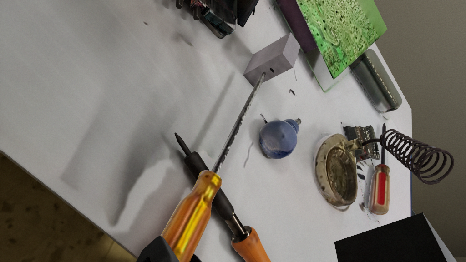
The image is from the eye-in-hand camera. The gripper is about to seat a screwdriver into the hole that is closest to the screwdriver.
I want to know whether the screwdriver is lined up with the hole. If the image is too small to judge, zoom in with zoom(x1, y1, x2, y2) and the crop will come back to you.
zoom(200, 30, 300, 130)
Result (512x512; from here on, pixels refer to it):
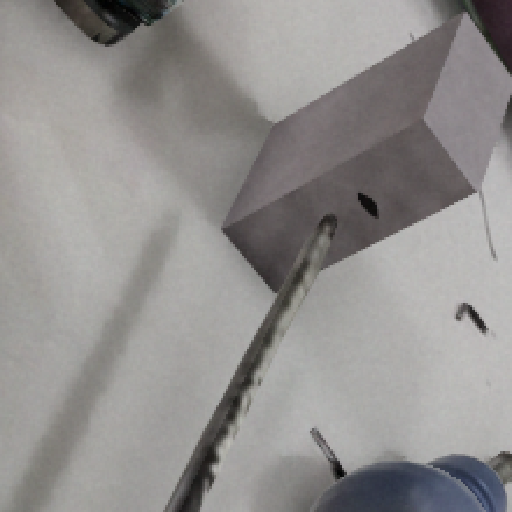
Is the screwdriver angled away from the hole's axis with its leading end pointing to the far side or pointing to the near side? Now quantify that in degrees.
Near side, 2.5°
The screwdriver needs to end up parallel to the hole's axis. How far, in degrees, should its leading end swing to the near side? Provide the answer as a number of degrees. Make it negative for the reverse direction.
-2.5
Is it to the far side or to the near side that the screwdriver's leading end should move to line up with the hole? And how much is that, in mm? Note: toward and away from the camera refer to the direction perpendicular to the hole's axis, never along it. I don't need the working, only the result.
Near side, 2 mm
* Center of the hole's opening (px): (369, 205)
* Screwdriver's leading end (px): (333, 216)
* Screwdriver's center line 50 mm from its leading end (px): (243, 389)
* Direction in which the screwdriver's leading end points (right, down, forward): [0.37, -0.70, 0.61]
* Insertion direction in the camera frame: [0.31, -0.69, 0.65]
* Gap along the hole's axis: 5 mm
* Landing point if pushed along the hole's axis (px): (339, 201)
